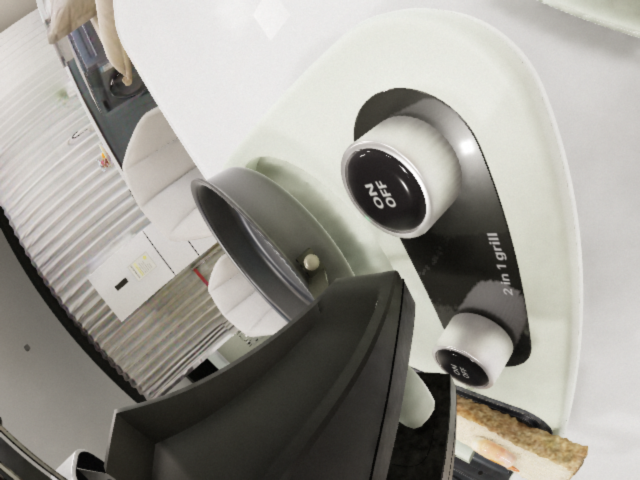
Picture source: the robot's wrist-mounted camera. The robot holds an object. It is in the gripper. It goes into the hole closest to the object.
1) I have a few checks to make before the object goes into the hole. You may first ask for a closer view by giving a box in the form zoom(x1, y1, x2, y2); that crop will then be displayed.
zoom(160, 100, 460, 400)
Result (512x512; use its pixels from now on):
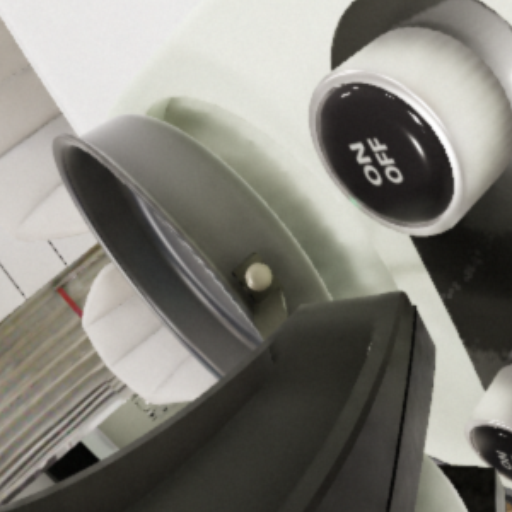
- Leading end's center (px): [225, 251]
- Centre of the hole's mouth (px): [260, 265]
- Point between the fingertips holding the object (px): [422, 415]
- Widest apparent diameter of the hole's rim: 383 px
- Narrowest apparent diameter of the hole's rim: 146 px
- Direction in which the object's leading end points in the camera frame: [0.69, -0.61, 0.38]
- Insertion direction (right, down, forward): [0.69, -0.60, 0.39]
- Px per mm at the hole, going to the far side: 0.8
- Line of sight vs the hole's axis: 70 deg
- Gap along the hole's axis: 2.5 mm
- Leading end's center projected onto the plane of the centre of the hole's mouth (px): [229, 248]
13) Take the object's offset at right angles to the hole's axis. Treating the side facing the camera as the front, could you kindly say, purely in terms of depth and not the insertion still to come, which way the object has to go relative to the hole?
Toward the front
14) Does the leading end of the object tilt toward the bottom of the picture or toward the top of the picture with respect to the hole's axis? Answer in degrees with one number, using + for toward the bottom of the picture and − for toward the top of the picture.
-1
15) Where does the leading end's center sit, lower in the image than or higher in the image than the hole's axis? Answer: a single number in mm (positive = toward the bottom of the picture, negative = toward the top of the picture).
-14.4
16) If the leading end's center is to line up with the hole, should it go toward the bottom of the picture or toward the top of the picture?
Down
